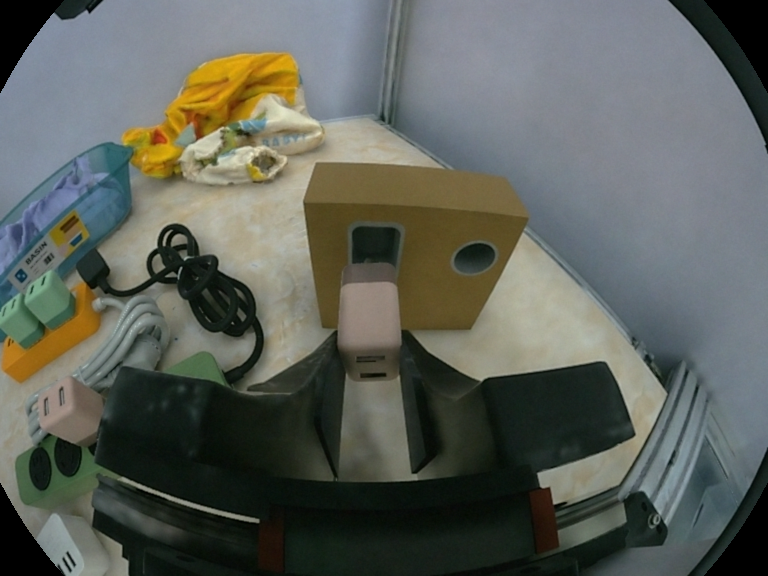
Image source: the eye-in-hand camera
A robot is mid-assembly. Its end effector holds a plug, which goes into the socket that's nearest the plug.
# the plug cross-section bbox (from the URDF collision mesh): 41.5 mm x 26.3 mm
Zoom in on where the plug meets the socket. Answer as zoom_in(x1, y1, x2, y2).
zoom_in(260, 180, 520, 440)
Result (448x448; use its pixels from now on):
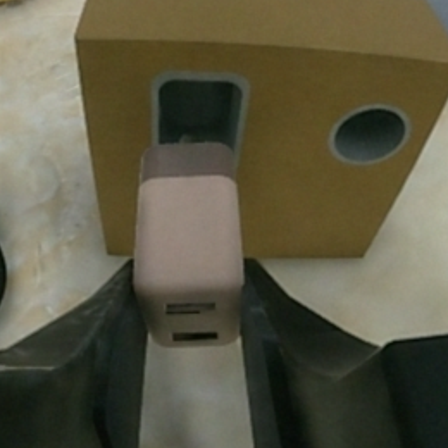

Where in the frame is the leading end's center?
[190, 148]

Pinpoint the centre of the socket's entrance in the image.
[197, 128]

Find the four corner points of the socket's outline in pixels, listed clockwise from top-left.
[158, 79], [244, 82], [231, 170], [158, 168]

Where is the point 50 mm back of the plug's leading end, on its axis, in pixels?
[191, 283]

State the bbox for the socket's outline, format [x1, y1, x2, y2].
[158, 79, 244, 170]

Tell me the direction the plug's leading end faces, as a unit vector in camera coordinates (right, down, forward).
[-0.04, -0.78, 0.63]

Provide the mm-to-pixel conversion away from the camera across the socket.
2.1

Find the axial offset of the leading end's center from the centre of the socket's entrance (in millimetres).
8.2 mm

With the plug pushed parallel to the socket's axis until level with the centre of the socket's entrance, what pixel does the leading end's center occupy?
[190, 131]

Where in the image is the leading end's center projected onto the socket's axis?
[198, 146]

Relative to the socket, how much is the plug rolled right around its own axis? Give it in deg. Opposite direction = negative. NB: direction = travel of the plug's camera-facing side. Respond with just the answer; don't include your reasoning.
-5.5

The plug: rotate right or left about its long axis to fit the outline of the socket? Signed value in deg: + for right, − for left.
+5.5

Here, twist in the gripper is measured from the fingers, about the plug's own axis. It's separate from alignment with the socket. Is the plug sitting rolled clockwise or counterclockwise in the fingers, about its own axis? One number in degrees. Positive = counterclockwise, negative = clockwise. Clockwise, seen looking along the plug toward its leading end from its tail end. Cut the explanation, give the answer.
+0.6

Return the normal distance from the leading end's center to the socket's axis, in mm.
2.8 mm
